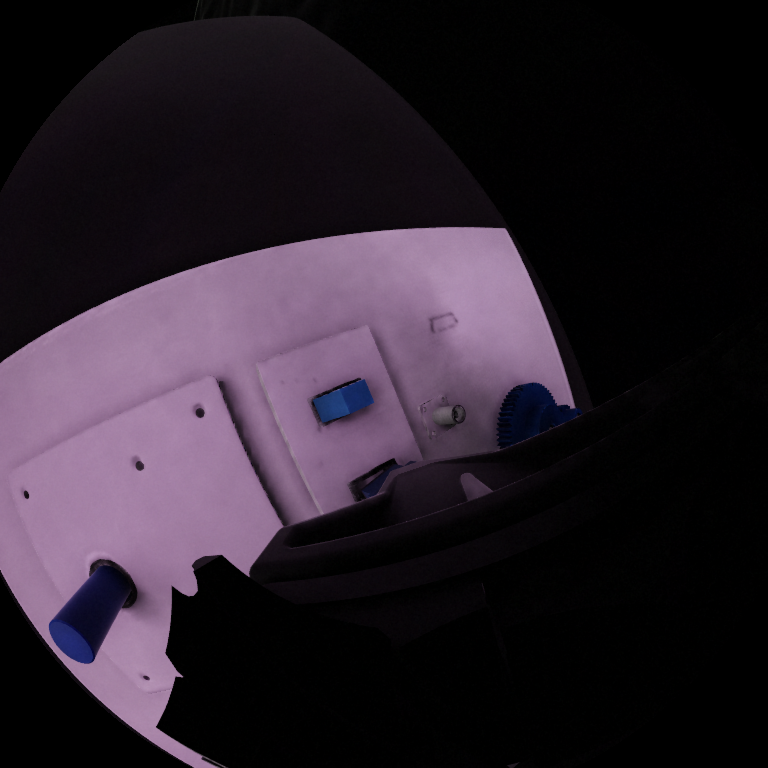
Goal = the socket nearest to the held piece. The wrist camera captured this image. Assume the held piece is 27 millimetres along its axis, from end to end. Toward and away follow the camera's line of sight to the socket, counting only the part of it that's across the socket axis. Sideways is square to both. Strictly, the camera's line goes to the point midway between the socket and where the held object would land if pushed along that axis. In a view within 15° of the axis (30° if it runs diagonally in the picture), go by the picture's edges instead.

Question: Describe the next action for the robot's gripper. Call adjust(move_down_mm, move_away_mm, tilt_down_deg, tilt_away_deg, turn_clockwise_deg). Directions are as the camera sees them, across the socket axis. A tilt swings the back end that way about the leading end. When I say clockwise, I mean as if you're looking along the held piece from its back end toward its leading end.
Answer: adjust(0.5, -0.1, 0, -2, 0)
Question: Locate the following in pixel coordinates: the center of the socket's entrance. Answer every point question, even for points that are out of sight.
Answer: (378, 485)
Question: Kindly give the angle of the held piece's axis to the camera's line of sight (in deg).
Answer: 31 degrees
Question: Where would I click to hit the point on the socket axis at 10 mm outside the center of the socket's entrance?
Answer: (390, 489)
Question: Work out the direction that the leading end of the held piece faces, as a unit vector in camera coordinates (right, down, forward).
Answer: [-0.49, 0.14, 0.86]
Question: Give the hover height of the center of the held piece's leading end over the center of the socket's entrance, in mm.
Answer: 3 mm
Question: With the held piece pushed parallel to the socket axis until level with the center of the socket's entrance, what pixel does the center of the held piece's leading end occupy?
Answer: (379, 484)
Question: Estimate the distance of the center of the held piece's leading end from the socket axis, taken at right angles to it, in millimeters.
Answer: 1 mm
